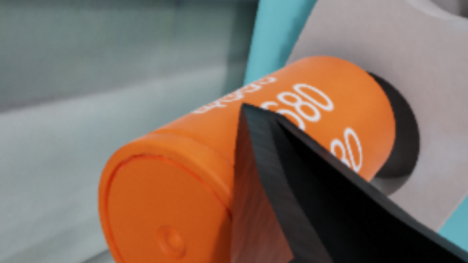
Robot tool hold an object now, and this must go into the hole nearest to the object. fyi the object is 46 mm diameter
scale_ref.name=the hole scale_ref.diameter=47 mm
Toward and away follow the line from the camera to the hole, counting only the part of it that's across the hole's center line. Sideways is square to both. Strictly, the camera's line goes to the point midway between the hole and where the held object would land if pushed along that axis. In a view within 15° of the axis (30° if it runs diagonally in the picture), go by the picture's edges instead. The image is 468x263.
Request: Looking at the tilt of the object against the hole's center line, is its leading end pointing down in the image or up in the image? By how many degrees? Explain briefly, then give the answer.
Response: Leading end at [326, 120]
50 mm back along its center line: [251, 179]
If it were straight, that would be at [246, 153]
The difference has a component of 25.5 px down in the image
At about 3.83 px/mm, that's 25.5 / 3.83 = 6.7 mm
Its tail end leans asin(6.7 / 50) = 8° that way, so its leading end points up in the image
=> Up, 8°
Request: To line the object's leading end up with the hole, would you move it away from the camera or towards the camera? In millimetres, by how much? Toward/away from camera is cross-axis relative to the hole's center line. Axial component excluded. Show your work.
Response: Leading end at [326, 120], hole at [347, 136]
Gap along the axis ≈ 3.5 mm
Pushed straight in, it lands at [330, 119]
Its miss has a component of 6.4 px away from the camera
Scale that way ≈ 2.68 px/mm
Offset = 6.4 / 2.68 = 2.4 mm
=> Towards, 2.4 mm
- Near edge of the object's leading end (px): [386, 92]
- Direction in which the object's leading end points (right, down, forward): [0.60, -0.29, 0.75]
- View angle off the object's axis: 30°
